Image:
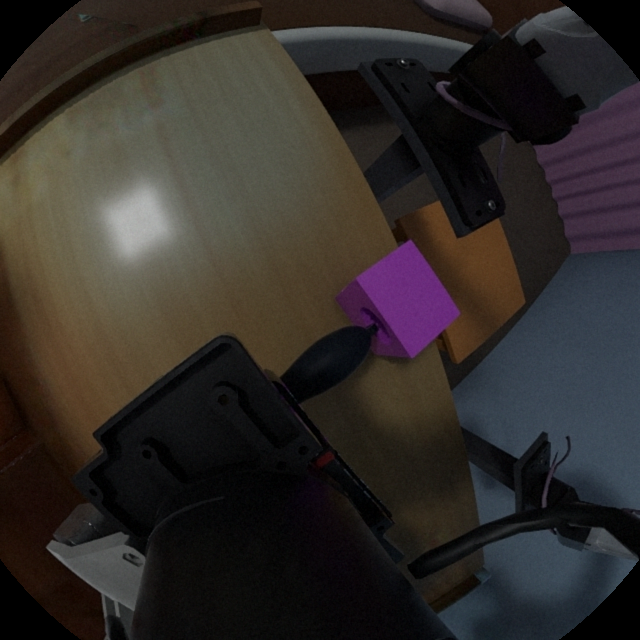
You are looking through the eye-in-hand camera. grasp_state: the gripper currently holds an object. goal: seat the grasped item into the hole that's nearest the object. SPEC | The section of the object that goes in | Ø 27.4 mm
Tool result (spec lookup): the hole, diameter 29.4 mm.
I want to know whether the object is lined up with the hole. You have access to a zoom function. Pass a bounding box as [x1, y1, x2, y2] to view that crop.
[270, 270, 420, 420]
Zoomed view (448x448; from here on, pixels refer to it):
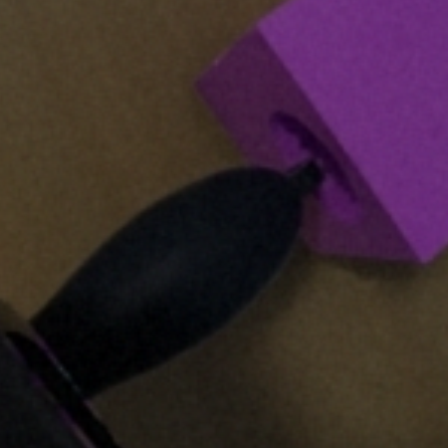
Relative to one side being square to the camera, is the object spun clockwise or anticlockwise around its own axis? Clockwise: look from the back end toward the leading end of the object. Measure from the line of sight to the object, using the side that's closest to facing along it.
Clockwise
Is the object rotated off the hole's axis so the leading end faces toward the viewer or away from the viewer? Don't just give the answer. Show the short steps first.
If it were straight, the object would be seen about 72° from end-on
It's seen about 70° from end-on
Its back end leans 72 - 70 = 2° toward the viewer, so its leading end points away from the viewer
Answer: Away
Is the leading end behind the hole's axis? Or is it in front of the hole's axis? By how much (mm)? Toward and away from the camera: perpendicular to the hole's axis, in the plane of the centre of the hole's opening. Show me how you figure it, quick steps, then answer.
Leading end at (317, 166), hole at (314, 168)
Gap along the axis ≈ 0.7 mm
Pushed straight in, it lands at (319, 164)
Its miss has a component of 6.4 px toward the viewer
Scale that way ≈ 1.46 px/mm
Offset = 6.4 / 1.46 = 4.4 mm
Answer: In front, 4.4 mm
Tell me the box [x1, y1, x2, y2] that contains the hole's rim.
[270, 111, 361, 224]
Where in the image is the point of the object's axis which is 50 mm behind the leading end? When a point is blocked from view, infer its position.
(120, 315)
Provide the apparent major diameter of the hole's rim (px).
139 px
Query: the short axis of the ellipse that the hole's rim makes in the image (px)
42 px
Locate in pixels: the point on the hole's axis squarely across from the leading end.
(312, 170)
